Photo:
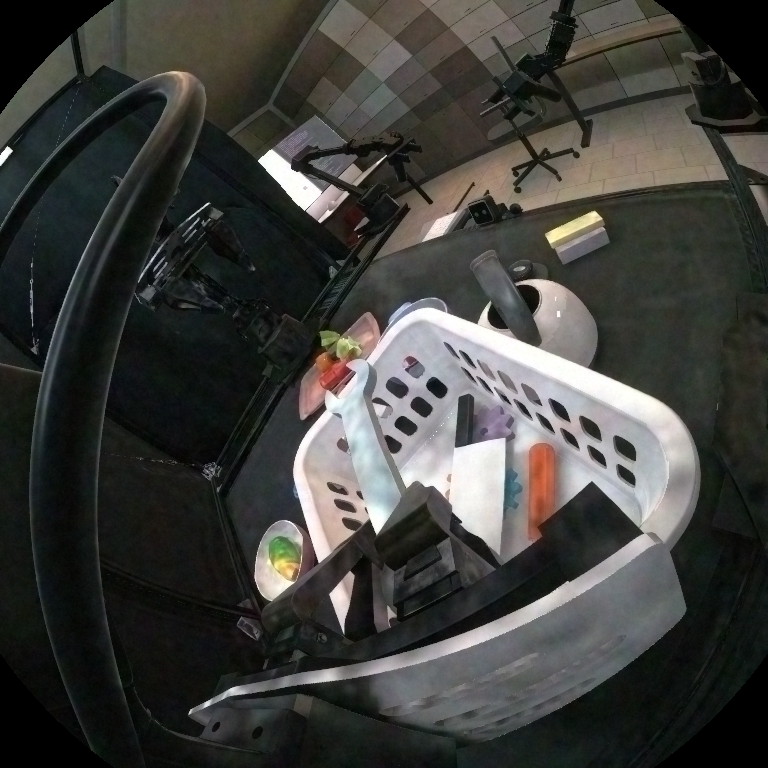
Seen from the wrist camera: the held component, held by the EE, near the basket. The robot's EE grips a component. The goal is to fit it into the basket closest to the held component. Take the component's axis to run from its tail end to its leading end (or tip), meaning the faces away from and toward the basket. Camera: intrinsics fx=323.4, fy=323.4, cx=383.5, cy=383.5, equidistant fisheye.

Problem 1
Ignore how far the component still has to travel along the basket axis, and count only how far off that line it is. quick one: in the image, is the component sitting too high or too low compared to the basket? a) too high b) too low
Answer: b
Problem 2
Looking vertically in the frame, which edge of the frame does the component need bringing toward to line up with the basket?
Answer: The top edge
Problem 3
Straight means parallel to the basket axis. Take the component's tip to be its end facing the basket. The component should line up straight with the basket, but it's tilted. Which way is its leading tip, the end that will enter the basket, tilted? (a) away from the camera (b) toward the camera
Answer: a
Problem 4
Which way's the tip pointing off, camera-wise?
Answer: Away from the camera.
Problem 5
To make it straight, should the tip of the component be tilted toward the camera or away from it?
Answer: The tip should be tilted 4° toward the camera.
